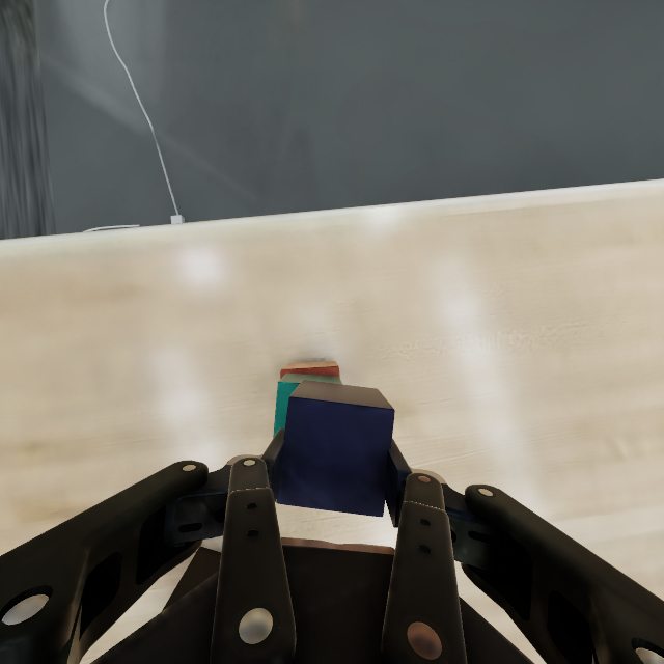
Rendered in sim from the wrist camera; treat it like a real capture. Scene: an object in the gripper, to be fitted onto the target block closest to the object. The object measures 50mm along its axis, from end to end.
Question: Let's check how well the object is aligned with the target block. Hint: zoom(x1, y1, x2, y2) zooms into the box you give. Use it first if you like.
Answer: zoom(230, 320, 430, 520)
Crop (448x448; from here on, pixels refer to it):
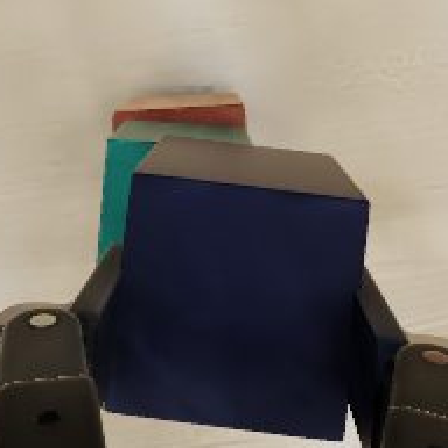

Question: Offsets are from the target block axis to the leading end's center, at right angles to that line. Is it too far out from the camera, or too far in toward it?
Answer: Too far out from the camera, 3 mm.

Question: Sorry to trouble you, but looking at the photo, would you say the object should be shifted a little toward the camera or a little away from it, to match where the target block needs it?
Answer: toward

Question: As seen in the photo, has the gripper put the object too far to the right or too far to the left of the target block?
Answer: It has put it too far to the right.

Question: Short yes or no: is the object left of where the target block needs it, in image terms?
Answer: No

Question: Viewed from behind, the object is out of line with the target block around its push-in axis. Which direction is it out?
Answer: Clockwise

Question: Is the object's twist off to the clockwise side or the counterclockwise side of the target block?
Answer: clockwise

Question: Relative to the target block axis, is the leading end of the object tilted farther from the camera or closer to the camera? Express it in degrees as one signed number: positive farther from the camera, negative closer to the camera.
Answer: 0

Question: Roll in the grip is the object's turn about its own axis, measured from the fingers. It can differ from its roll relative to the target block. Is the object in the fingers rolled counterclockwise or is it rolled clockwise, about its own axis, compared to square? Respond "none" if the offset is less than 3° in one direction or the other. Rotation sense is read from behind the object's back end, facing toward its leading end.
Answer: none

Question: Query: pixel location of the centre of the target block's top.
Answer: (178, 219)

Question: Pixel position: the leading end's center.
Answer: (237, 228)

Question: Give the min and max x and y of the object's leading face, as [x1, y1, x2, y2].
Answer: [141, 133, 332, 325]

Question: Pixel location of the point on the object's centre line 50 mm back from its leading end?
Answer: (237, 306)

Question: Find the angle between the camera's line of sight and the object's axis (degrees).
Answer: 17°

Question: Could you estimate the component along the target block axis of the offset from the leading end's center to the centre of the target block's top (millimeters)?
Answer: 4 mm

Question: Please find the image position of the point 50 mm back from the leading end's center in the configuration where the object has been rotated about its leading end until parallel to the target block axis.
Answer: (252, 305)

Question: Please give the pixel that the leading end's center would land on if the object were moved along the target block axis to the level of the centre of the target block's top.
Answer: (236, 224)
